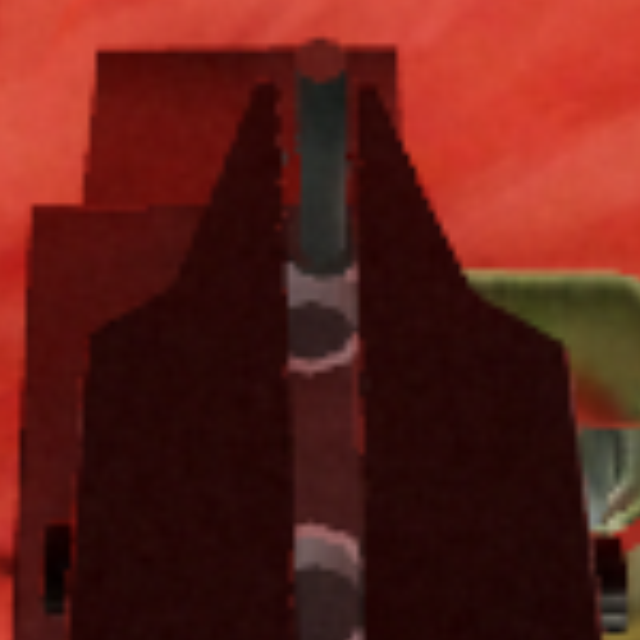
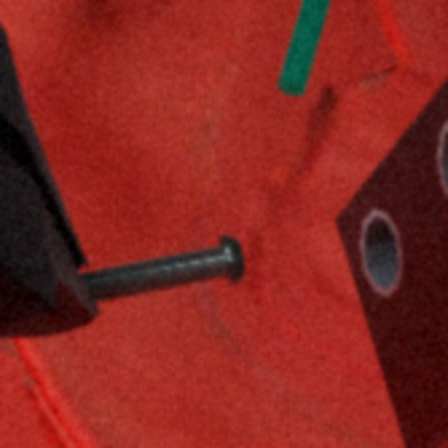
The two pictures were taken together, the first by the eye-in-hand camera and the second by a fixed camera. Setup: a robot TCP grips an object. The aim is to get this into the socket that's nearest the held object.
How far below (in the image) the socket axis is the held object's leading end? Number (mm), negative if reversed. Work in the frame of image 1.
0
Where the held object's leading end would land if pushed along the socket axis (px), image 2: (377, 241)
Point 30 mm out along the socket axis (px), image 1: (299, 216)
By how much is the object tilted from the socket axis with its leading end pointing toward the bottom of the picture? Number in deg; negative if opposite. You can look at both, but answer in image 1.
15
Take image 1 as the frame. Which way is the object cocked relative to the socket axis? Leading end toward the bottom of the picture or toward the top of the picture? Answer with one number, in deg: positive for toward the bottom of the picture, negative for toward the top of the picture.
15
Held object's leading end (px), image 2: (243, 257)
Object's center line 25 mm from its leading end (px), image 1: (320, 87)
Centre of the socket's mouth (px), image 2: (380, 252)
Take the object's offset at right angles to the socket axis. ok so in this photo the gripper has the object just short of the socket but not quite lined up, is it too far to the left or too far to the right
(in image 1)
too far to the right
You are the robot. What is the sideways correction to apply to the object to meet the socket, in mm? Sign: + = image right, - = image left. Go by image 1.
-2 mm
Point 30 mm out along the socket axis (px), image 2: (160, 280)
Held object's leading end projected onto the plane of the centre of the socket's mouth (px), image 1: (326, 310)
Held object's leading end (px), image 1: (322, 255)
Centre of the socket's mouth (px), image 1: (308, 308)
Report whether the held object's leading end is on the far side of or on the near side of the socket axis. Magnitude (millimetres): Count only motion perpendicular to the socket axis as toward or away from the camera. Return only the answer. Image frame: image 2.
0 mm
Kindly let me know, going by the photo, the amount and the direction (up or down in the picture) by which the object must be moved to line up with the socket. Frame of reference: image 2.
Down, 2 mm
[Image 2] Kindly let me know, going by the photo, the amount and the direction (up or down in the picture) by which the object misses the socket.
Up, 2 mm
